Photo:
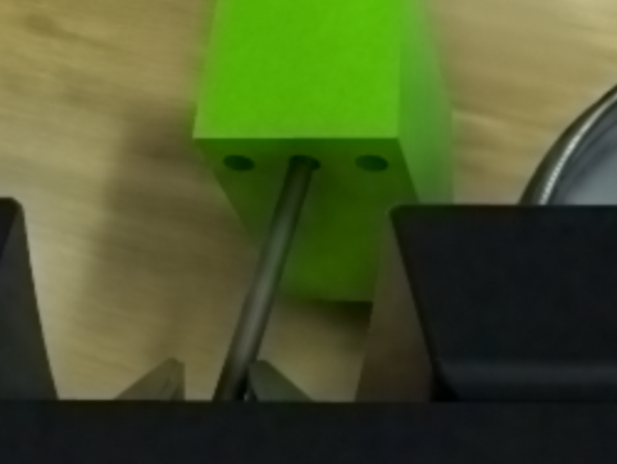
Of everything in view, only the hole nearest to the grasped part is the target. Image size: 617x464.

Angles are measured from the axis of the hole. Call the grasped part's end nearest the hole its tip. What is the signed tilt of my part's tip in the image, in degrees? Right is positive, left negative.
10°

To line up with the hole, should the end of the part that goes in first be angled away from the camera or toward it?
toward

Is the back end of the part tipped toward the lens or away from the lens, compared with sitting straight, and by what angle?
Toward the lens, 9°

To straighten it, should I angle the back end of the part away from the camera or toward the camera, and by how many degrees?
Away from the camera, 9 degrees
